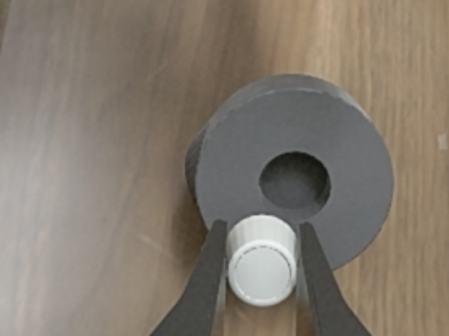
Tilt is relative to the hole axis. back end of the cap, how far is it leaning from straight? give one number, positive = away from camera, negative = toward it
-5°
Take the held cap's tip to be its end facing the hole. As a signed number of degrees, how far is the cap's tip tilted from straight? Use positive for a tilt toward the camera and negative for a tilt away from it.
-5°
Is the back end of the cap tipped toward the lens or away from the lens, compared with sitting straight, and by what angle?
Toward the lens, 5°
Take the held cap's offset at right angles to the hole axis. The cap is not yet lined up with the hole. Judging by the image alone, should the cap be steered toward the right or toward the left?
Toward the right
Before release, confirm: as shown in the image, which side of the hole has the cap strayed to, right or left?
Left
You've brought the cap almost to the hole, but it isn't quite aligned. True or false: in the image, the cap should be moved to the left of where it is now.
False
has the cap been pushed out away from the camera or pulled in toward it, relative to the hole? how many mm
pushed out away from the camera, 3.5 mm
